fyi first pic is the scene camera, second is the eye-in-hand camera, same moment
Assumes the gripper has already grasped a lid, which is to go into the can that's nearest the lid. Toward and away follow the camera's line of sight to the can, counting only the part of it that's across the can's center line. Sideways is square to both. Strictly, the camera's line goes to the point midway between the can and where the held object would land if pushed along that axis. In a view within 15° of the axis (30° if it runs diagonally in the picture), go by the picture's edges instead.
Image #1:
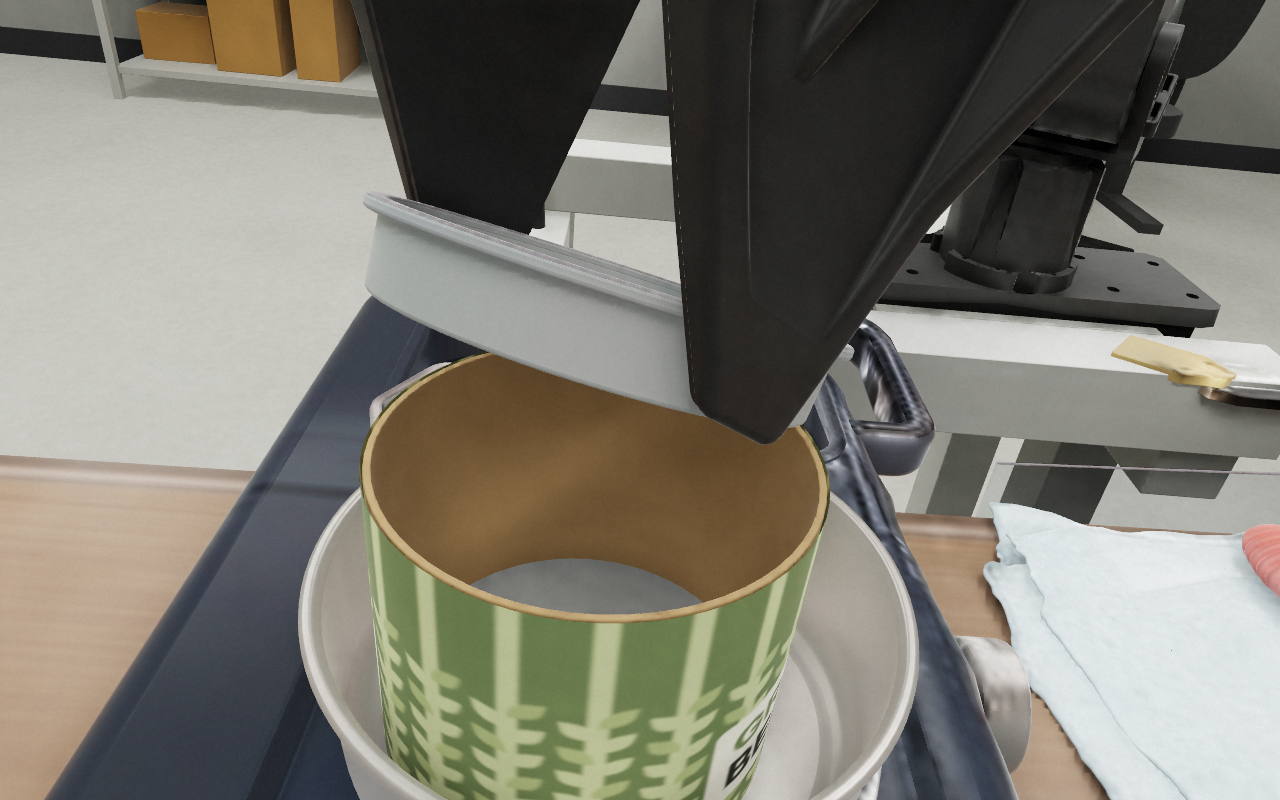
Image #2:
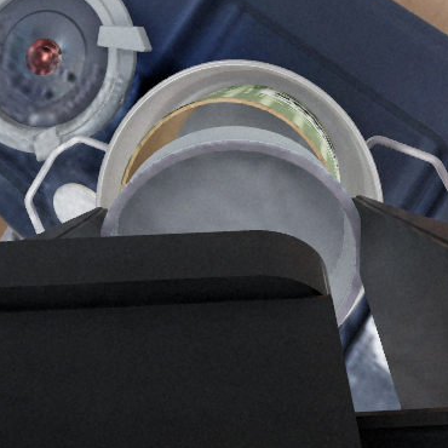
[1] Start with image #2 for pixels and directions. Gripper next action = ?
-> Swing the lid's rear end 20° left and 15° to the near side, pivoting on its leading end. Move the lid 3.2 mm left and 2.1 mm to the far side. Then slide it straight in.
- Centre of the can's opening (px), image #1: (599, 451)
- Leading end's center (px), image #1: (590, 348)
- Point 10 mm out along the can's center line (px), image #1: (604, 389)
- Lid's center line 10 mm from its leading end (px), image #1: (613, 275)
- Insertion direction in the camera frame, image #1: [-0.09, 0.84, 0.53]
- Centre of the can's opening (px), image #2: (226, 214)
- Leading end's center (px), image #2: (231, 230)
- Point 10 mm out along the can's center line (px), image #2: (219, 225)
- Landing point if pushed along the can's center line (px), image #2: (239, 214)
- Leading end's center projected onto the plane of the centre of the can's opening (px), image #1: (584, 437)
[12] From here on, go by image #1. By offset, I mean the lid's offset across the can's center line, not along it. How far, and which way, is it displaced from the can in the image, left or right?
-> 2.2 mm left
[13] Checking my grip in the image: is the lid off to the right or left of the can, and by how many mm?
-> Left, 2.2 mm
